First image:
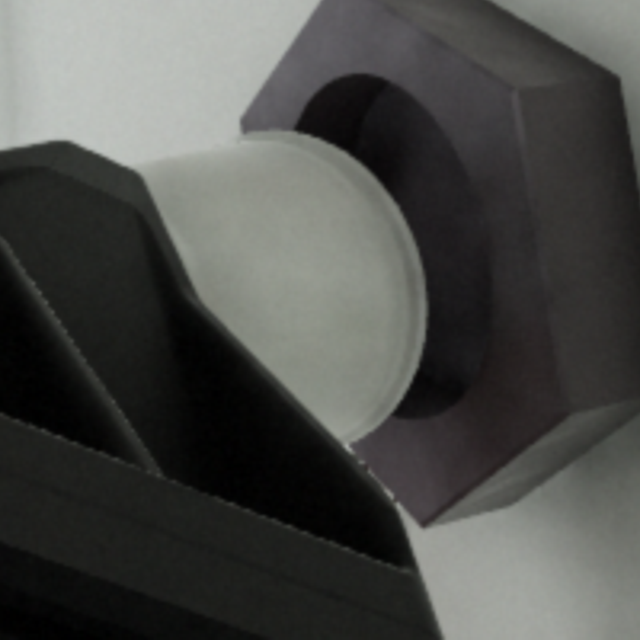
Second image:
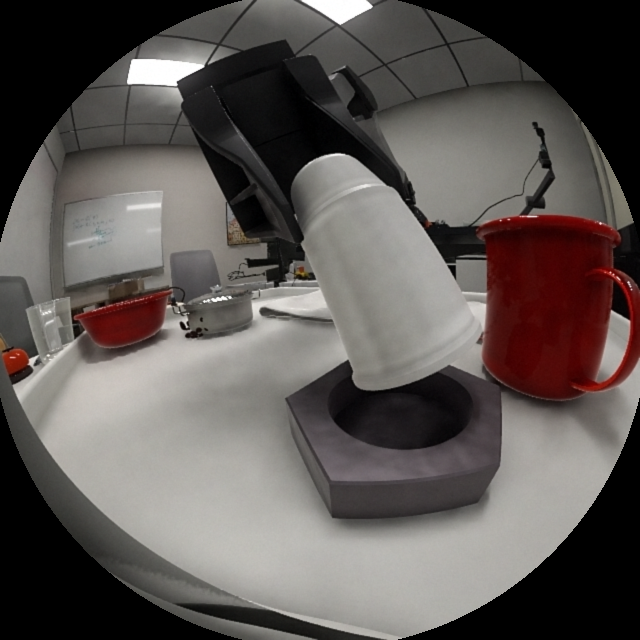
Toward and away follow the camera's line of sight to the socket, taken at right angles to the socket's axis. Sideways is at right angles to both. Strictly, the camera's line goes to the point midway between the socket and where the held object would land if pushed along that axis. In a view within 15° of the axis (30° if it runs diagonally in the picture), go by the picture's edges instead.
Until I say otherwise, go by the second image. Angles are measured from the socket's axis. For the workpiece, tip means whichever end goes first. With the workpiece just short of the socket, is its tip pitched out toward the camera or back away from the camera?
Out toward the camera

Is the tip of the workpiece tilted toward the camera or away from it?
toward

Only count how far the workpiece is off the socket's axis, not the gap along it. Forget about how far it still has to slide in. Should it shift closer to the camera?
Yes

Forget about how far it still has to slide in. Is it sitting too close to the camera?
No

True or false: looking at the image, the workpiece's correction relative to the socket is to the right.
False

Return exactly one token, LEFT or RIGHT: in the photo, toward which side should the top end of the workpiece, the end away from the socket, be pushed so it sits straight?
RIGHT

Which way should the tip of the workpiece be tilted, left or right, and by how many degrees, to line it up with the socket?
Left, 26 degrees
